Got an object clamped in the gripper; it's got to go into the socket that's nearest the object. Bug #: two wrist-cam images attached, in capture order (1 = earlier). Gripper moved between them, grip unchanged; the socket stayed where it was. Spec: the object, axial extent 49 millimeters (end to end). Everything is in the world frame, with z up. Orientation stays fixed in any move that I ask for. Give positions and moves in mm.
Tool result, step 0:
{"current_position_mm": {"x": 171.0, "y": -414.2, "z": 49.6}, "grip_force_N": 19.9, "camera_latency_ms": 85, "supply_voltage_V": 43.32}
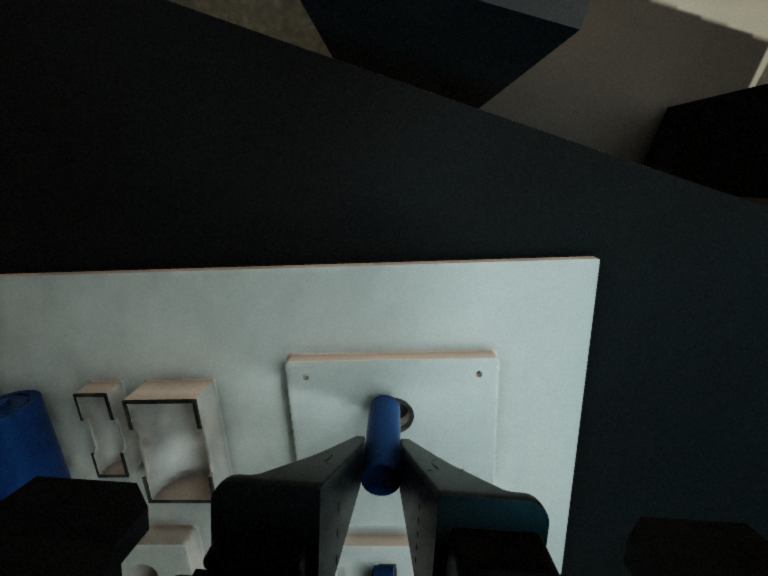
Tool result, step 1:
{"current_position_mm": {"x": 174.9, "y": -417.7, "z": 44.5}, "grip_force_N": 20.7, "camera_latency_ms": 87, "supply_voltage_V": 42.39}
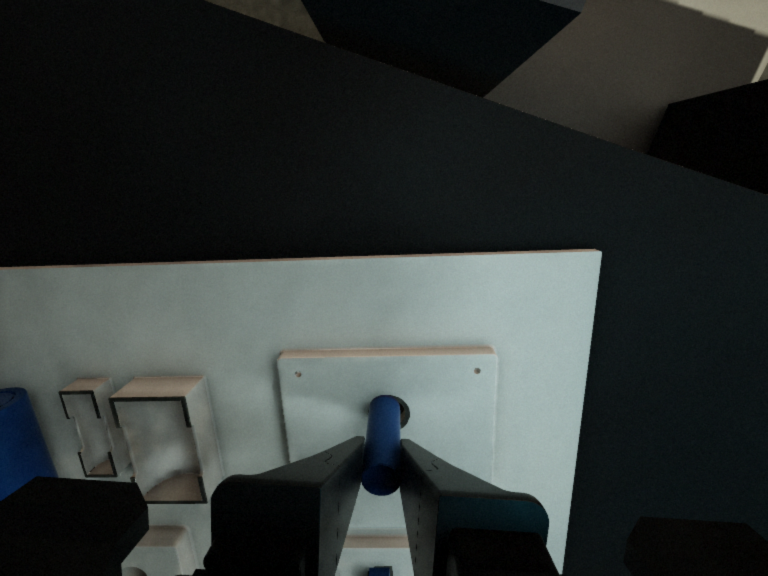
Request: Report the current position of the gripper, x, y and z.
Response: {"x": 174.9, "y": -417.7, "z": 44.5}
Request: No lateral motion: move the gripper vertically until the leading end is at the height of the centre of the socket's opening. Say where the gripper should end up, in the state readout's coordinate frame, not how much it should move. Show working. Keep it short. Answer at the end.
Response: Now at {"x": 174.9, "y": -417.7, "z": 44.5}
Move by {"x": 0.0, "y": 0.0, "z": -0.2}
x: 174.9 + 0.0 = 174.9
y: -417.7 + 0.0 = -417.7
z: 44.5 - 0.2 = 44.3
=> {"x": 174.9, "y": -417.7, "z": 44.3}
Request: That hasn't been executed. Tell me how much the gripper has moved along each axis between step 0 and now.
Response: {"x": 3.9, "y": -3.5, "z": -5.1}
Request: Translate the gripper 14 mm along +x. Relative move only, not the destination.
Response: {"x": 14.0, "y": 0.0, "z": 0.0}
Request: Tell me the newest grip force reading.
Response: 20.7 N
